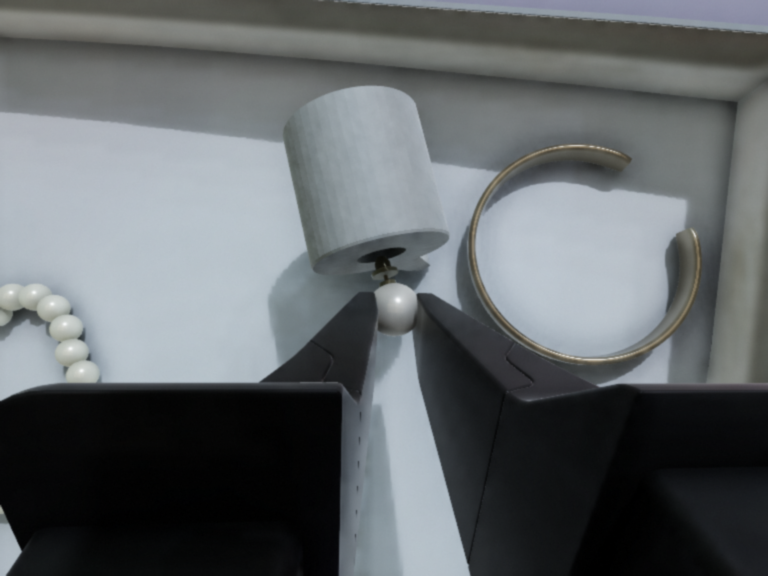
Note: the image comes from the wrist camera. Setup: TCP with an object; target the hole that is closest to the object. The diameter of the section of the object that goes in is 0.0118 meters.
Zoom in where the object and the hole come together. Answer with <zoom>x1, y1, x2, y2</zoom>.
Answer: <zoom>320, 240, 460, 380</zoom>
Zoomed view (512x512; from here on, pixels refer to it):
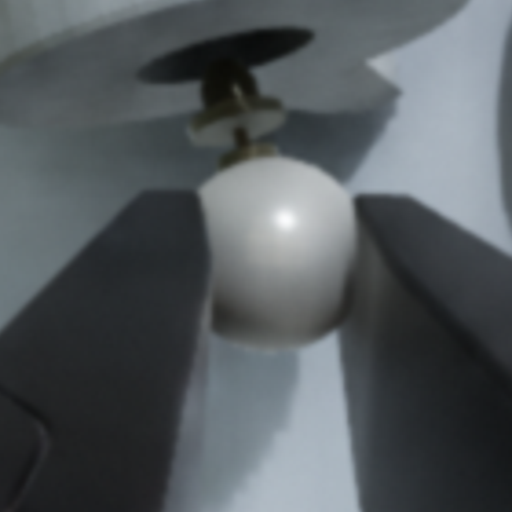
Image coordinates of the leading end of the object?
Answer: (221, 61)
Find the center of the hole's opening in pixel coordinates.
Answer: (224, 56)
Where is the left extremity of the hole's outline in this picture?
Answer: (135, 78)
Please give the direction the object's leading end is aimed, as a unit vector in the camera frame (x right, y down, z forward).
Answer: [-0.24, -0.94, 0.25]
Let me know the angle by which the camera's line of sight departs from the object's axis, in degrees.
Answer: 72
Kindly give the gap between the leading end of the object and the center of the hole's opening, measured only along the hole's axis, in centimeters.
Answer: 0.03
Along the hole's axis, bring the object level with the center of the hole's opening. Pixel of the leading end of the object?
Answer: (220, 56)
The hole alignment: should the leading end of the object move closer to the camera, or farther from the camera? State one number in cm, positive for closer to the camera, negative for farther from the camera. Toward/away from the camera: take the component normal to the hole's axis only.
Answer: -0.05
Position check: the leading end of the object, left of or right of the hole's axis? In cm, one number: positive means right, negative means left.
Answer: -0.03
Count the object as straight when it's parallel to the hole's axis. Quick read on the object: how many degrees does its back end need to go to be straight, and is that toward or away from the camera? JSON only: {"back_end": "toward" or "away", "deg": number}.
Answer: {"back_end": "away", "deg": 7}
